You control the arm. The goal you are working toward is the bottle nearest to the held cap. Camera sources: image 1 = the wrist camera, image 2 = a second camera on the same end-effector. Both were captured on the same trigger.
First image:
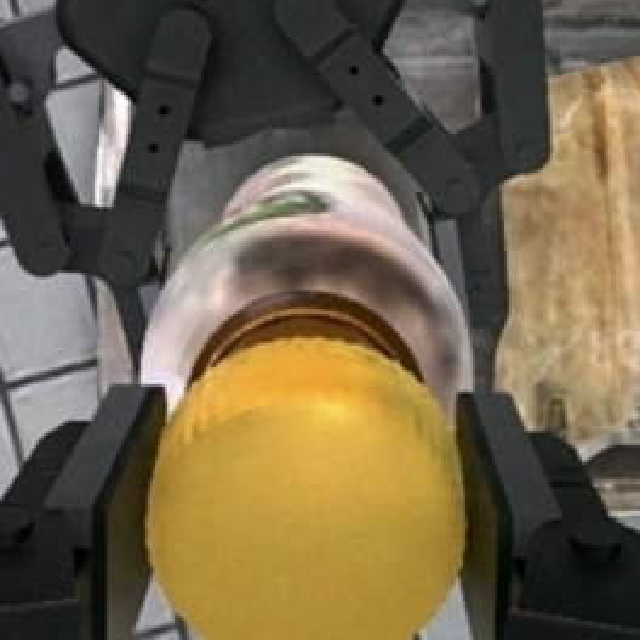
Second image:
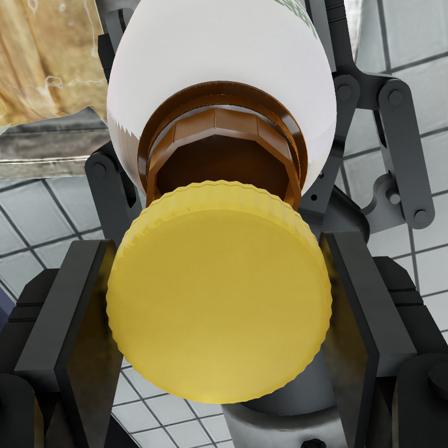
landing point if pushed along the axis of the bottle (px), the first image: [309, 423]
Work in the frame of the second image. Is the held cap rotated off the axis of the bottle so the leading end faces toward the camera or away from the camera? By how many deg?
16° away
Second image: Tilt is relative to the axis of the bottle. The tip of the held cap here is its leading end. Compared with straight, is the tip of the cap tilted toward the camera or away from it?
The tip is tilted 16° away from the camera.
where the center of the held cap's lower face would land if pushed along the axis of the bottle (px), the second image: [221, 214]
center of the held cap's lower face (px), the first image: [308, 474]
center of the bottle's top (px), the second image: [223, 202]
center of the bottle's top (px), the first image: [304, 444]
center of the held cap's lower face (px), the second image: [221, 282]
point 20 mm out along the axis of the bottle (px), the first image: [302, 490]
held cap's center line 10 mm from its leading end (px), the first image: [306, 523]
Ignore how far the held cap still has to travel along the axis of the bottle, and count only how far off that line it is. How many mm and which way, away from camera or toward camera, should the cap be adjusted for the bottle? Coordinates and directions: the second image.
3.2 mm toward the camera.
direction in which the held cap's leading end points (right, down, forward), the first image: [0.00, -0.24, 0.97]
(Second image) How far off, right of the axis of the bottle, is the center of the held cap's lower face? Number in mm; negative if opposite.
-0.5
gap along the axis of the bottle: 23.4 mm
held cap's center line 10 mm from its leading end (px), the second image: [220, 306]
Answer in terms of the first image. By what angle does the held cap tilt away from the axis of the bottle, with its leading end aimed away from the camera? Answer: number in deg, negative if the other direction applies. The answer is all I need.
-16
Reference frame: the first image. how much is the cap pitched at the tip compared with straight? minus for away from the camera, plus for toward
+16°
